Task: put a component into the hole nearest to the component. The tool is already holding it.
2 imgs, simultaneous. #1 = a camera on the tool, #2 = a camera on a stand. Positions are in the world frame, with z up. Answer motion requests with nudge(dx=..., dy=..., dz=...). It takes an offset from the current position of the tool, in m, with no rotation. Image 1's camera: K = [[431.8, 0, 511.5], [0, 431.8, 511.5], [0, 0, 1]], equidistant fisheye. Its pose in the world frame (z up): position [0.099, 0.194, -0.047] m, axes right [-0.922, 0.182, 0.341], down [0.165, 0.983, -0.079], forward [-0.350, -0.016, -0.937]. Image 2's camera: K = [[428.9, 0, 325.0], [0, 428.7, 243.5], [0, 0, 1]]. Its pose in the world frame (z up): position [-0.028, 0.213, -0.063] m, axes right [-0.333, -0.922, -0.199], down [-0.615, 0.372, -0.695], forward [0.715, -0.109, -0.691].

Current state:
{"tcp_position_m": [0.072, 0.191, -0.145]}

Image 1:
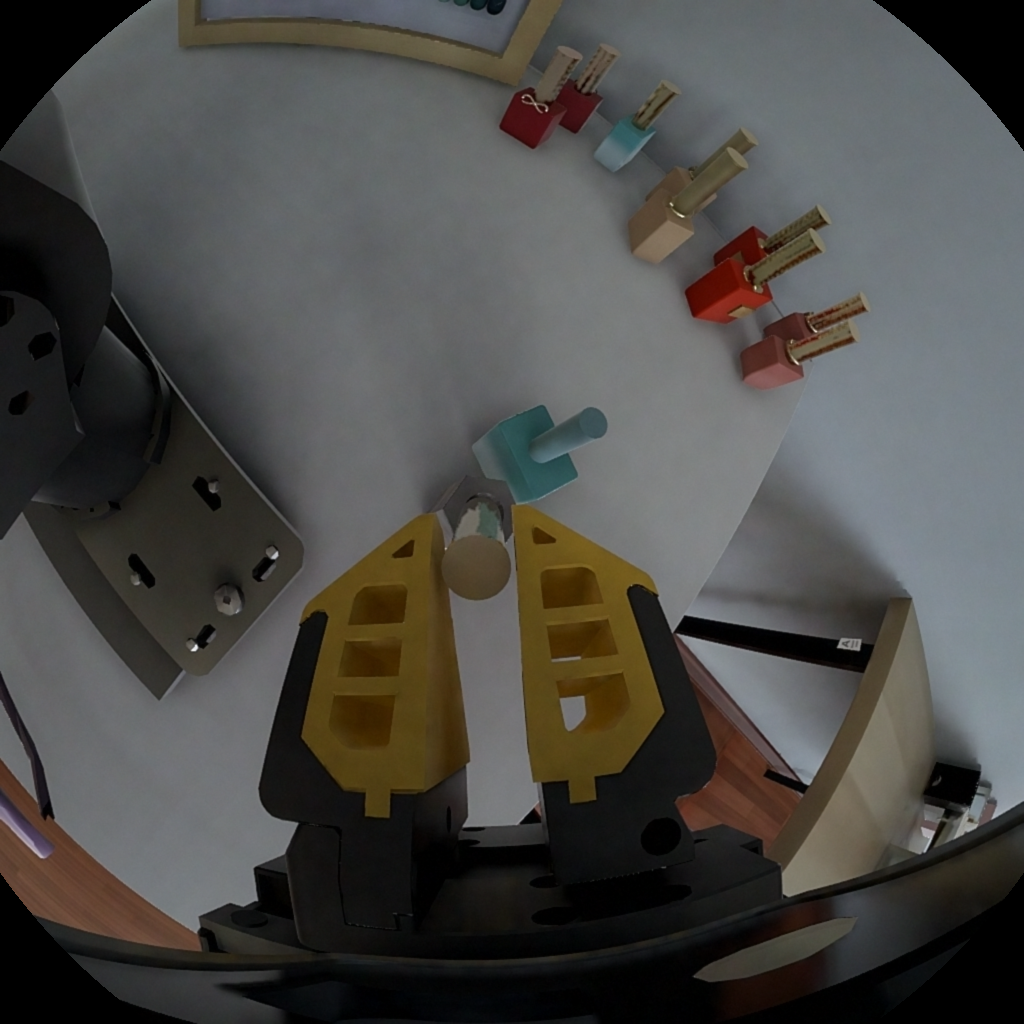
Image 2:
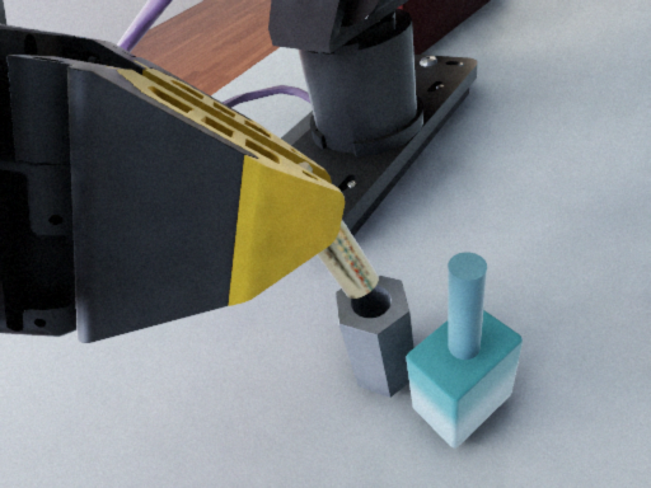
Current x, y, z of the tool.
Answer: [0.072, 0.191, -0.145]
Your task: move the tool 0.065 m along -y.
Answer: nudge(dx=0.000, dy=-0.065, dz=0.000)
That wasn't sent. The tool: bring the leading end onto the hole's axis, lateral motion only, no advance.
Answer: nudge(dx=-0.003, dy=-0.001, dz=0.000)
